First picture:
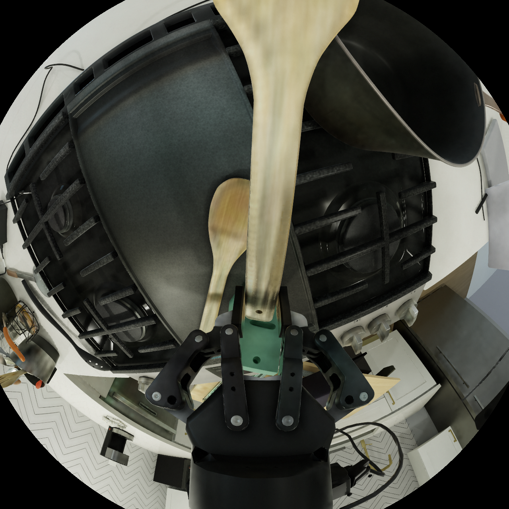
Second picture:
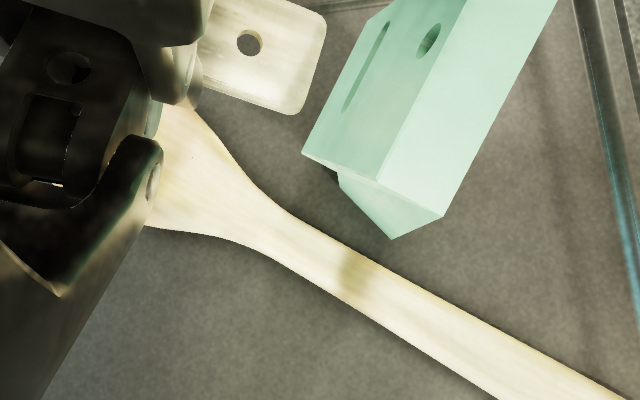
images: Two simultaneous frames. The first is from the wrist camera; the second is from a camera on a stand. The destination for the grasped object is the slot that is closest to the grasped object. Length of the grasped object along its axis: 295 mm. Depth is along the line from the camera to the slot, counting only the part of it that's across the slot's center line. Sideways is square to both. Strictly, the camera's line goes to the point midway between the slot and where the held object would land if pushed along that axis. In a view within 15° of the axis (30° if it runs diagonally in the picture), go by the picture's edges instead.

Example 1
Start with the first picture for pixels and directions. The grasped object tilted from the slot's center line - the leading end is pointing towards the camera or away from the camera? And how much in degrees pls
8° away

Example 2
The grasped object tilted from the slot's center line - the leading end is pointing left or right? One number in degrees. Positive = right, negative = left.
+8

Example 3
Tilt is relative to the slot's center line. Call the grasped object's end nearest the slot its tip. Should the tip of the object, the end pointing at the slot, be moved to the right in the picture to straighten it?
No

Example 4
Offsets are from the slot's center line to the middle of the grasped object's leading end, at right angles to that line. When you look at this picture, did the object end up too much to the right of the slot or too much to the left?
left

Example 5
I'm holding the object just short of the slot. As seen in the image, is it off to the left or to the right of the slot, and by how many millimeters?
To the left, 6.9 mm

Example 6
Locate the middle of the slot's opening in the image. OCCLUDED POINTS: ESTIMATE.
(262, 324)

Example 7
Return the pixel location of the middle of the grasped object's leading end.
(258, 318)

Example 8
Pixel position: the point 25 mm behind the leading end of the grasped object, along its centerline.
(259, 306)

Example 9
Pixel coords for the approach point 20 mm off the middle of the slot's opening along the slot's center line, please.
(267, 315)

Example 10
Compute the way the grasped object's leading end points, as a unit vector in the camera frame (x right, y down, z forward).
[-0.02, 0.68, 0.73]

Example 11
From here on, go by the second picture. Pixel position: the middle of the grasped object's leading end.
(313, 69)

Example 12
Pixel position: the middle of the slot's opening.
(365, 67)

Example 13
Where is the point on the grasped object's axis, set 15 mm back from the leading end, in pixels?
(259, 48)

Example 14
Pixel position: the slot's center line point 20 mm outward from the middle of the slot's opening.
(300, 28)

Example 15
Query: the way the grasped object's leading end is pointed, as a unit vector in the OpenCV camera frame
[0.91, 0.26, 0.32]

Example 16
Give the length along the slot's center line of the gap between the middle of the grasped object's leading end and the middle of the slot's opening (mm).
12.2

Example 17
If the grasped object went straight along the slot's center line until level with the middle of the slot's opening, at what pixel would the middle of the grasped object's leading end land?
(353, 91)

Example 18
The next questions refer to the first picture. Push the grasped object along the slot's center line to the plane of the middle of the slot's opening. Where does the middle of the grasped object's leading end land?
(255, 323)
